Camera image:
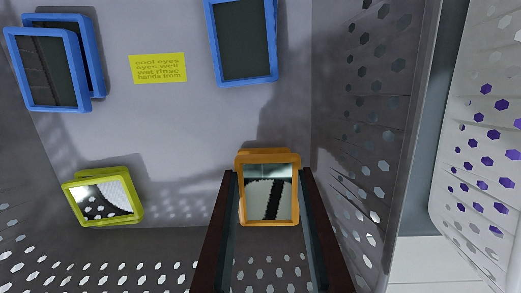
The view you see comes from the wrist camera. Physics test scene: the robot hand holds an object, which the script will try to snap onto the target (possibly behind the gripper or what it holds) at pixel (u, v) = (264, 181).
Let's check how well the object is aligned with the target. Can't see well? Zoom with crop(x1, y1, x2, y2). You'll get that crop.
crop(200, 100, 340, 240)
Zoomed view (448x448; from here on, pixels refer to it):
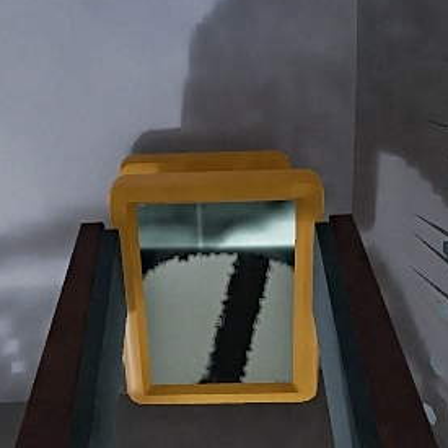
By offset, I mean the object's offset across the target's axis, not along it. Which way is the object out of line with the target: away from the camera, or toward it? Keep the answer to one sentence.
It is out of line toward the camera.
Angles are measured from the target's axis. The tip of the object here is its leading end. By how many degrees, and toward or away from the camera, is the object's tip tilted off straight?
4 degrees, toward the camera.
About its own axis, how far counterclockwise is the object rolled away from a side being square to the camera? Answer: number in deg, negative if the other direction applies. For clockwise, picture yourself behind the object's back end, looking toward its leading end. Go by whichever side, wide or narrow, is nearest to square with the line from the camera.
1
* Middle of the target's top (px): (207, 260)
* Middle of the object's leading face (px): (218, 283)
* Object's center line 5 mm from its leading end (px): (218, 296)
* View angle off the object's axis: 33°
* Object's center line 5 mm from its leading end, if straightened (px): (219, 295)
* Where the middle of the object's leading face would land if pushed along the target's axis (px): (215, 241)
